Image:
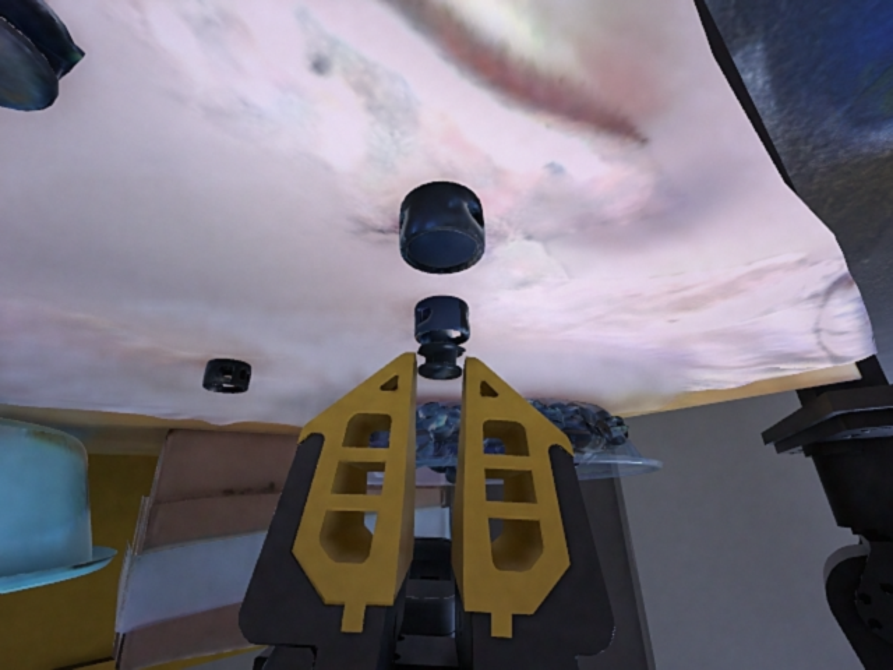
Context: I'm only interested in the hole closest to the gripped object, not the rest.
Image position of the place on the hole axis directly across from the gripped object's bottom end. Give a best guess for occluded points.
(442, 345)

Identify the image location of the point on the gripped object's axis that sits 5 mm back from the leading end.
(440, 365)

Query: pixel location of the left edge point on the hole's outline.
(419, 339)

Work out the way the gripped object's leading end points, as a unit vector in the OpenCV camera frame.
[0.04, -0.92, 0.39]

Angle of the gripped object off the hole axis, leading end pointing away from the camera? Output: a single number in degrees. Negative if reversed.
0

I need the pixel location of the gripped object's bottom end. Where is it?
(440, 349)

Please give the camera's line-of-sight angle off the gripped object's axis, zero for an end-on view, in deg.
69°

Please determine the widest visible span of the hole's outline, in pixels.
46 px

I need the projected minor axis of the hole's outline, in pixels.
17 px

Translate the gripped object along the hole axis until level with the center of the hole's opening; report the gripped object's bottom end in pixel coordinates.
(440, 342)

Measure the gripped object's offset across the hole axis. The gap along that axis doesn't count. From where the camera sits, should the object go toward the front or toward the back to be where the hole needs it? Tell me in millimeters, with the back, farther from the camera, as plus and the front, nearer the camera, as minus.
-3.0 mm

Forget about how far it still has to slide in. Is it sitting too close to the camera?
No

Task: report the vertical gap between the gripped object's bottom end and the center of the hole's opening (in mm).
2.2 mm

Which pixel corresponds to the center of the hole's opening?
(442, 338)
